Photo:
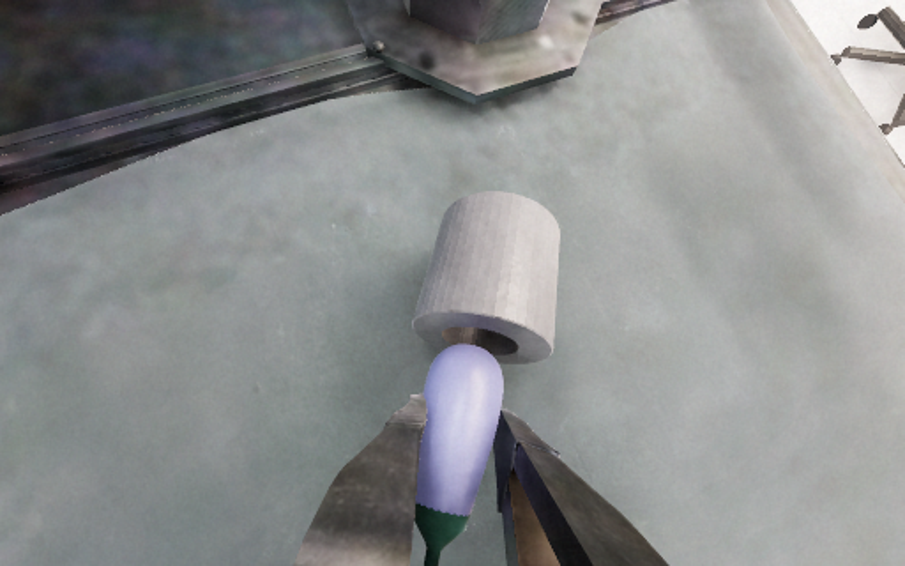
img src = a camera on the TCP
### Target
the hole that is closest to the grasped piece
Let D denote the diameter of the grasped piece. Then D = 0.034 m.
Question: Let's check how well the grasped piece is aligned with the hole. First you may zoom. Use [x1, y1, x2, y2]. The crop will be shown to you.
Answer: [330, 196, 700, 566]
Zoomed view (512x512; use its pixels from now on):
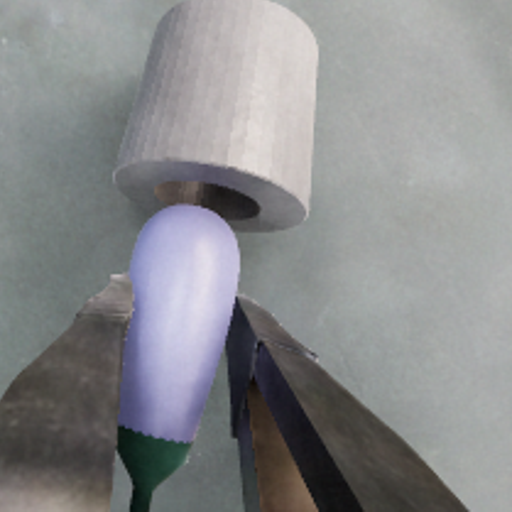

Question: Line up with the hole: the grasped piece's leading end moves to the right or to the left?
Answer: right

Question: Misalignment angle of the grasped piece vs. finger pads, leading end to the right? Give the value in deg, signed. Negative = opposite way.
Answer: 3

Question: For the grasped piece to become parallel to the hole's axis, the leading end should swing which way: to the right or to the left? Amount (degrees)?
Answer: 0 deg

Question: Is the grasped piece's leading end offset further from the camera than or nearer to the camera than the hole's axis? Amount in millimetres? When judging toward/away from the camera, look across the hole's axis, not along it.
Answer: Unclear from this view: somewhere between 8.0 mm nearer and 4.0 mm further. A closer look or another angle would help.
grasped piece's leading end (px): (195, 208)
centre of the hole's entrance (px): (206, 201)
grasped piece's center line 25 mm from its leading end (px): (181, 285)
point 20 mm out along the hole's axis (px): (195, 262)
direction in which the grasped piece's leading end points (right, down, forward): [0.20, -0.86, 0.47]
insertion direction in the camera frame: [0.21, -0.86, 0.47]
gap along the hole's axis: 2.3 mm
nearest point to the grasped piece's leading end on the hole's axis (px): (205, 208)
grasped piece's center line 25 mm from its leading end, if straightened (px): (180, 285)
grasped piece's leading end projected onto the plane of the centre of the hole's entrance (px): (196, 201)
